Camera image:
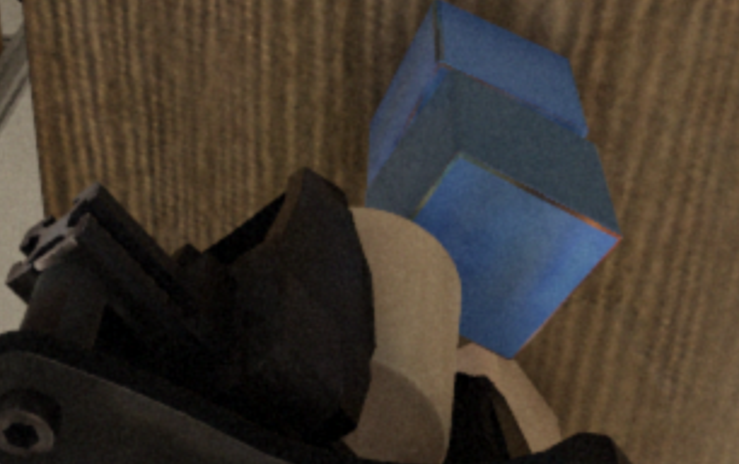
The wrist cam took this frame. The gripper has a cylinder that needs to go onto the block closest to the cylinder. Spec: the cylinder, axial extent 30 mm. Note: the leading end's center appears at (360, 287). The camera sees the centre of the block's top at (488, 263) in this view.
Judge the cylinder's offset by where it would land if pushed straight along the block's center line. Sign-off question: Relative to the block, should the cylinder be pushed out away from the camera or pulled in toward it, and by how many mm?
Out away from the camera, 4.9 mm
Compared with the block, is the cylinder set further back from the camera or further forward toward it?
Further forward
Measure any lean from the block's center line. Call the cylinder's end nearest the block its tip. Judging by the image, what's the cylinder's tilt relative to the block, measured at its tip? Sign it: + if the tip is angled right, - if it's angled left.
5.2°
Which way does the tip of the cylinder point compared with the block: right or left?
Right
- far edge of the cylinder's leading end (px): (366, 362)
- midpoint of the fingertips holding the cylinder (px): (345, 328)
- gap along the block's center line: 12.8 mm
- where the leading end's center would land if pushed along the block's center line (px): (363, 240)
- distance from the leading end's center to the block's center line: 19.9 mm
